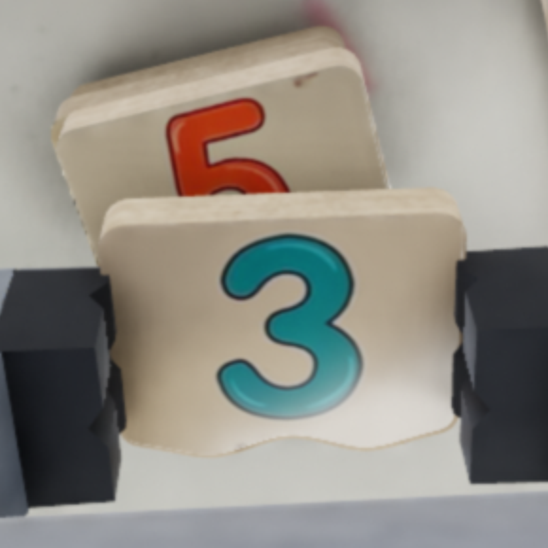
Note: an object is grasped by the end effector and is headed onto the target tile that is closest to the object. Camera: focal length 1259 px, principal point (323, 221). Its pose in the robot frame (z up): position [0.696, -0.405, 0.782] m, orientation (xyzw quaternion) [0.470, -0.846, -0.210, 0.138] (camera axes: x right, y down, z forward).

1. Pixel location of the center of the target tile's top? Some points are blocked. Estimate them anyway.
(235, 206)
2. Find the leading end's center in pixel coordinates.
(285, 312)
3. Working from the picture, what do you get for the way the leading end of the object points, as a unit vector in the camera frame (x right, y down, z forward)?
[-0.05, -0.47, 0.88]
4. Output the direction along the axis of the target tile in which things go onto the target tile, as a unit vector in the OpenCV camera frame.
[-0.04, -0.49, 0.87]
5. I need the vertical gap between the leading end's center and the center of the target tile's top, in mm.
18.3 mm
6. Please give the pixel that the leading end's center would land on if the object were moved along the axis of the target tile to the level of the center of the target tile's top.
(283, 226)
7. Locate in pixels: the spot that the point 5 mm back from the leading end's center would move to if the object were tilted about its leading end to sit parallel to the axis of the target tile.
(286, 339)
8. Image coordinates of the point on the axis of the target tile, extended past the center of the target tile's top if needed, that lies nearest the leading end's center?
(231, 291)
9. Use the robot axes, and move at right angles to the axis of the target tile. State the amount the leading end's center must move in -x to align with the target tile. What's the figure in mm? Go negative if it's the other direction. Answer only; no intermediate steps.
-5.2
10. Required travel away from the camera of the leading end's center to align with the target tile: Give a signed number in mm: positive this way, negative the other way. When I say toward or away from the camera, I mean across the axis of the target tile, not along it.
-2.5
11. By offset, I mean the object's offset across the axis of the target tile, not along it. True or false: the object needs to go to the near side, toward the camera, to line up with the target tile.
True
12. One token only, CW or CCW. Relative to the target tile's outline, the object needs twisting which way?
CCW
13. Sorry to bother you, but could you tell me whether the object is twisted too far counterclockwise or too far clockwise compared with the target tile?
Clockwise
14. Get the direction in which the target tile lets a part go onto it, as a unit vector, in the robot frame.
[0.00, 0.00, -1.00]
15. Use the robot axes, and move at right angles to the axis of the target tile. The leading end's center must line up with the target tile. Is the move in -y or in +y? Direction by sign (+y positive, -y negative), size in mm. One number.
3.3
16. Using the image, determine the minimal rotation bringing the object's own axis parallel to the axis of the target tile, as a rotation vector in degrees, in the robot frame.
[-1, -1, 0]
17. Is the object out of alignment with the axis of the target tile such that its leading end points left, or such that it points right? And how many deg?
Left, 0.7°
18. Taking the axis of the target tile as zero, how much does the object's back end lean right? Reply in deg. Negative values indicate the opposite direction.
0.7
